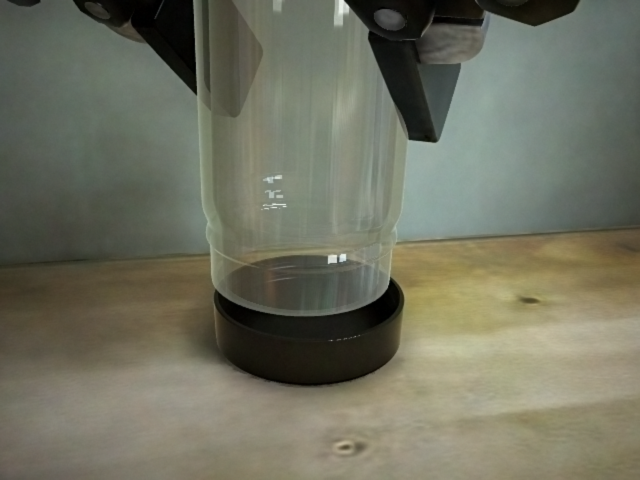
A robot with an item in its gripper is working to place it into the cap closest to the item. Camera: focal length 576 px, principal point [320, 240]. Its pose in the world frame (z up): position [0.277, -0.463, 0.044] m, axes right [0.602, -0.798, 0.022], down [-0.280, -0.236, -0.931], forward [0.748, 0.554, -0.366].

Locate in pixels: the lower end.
[301, 274]
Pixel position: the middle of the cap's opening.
[309, 291]
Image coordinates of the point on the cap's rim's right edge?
[399, 292]
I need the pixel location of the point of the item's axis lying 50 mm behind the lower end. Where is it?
[306, 68]
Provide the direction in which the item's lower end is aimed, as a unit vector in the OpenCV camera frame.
[-0.03, 0.93, 0.36]
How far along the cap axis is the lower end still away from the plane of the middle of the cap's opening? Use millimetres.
7.7 mm
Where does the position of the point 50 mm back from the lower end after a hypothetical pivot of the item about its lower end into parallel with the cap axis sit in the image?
[303, 68]
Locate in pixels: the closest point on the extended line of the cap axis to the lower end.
[309, 264]
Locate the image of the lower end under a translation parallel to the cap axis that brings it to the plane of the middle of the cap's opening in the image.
[300, 300]
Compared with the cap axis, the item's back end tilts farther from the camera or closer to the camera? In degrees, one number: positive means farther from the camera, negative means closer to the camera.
0
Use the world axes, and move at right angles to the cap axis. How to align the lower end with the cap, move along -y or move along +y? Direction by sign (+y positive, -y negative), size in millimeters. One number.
+1.7
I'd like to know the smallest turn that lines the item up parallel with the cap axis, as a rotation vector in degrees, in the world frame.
[0, -1, 0]
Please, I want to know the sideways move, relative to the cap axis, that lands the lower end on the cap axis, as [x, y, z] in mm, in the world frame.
[5.9, 1.7, 0.0]
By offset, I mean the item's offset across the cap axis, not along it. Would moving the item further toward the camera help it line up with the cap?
No
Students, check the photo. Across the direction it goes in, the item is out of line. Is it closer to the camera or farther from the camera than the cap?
Closer
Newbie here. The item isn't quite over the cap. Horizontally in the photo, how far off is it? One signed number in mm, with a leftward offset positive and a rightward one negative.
+2.2 mm
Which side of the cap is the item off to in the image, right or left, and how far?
Left, 2.2 mm
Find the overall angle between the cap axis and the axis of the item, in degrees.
1°
